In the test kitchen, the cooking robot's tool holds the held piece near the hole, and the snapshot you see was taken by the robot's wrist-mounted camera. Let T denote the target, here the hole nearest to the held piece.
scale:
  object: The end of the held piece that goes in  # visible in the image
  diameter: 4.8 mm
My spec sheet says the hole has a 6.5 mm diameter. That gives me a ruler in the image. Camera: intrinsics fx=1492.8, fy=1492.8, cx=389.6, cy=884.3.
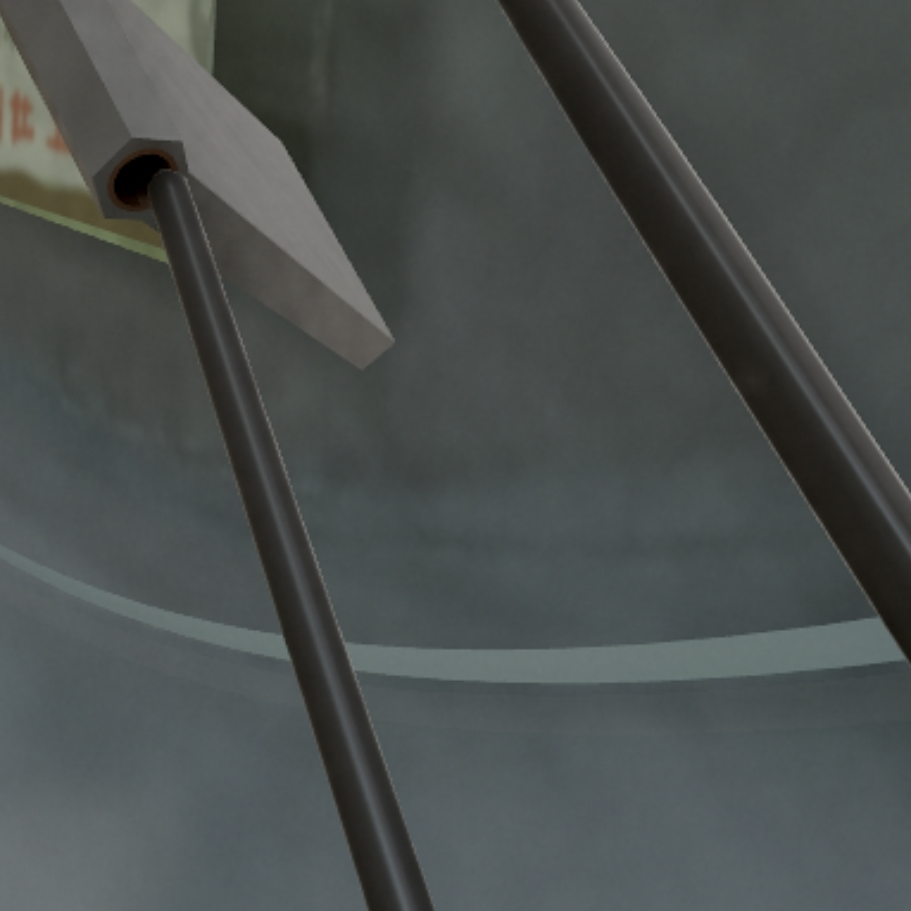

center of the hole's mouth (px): (143, 180)
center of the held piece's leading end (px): (164, 180)
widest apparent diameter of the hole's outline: 62 px
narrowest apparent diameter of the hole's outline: 47 px
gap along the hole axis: 1 mm
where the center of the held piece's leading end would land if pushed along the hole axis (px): (161, 173)
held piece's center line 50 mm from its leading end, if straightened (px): (365, 557)
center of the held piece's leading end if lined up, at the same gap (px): (146, 187)
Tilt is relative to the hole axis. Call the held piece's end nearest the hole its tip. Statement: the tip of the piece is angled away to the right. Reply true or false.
true
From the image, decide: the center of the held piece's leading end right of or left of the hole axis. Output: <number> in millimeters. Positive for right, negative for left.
2
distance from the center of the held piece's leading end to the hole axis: 2 mm
